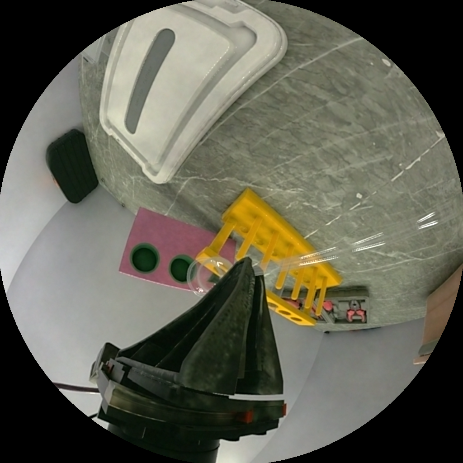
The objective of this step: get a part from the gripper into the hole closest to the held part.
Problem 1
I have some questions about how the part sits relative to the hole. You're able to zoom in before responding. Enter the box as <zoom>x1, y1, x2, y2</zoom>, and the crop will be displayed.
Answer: <zoom>90, 160, 340, 410</zoom>
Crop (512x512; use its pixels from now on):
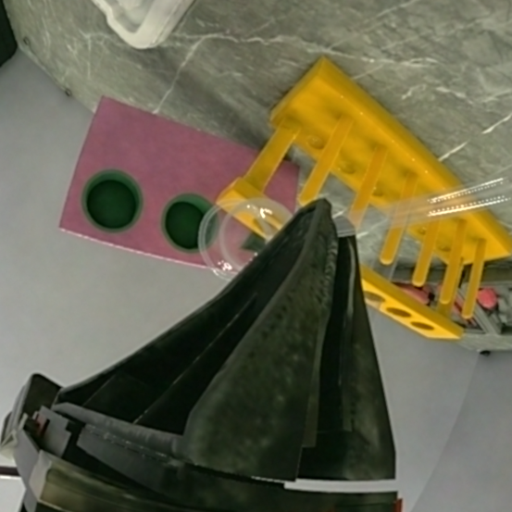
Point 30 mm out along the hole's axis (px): (202, 219)
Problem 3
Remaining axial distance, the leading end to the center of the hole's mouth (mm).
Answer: Hard to tell at this size: roughly 90 to 116 mm. A closer look would settle it.
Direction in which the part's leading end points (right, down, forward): [-0.63, 0.29, 0.72]
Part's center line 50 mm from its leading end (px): (314, 229)
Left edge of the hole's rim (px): (164, 220)
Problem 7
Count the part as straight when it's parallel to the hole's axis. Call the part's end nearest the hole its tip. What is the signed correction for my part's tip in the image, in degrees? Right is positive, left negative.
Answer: 7°
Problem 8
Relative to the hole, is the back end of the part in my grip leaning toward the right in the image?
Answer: Yes
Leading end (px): (236, 240)
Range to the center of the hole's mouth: 25.4 cm
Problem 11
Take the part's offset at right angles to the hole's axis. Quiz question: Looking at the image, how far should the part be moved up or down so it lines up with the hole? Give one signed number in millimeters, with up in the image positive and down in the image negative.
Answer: +18 mm
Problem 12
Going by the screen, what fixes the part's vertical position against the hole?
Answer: Bring it higher
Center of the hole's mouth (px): (190, 223)
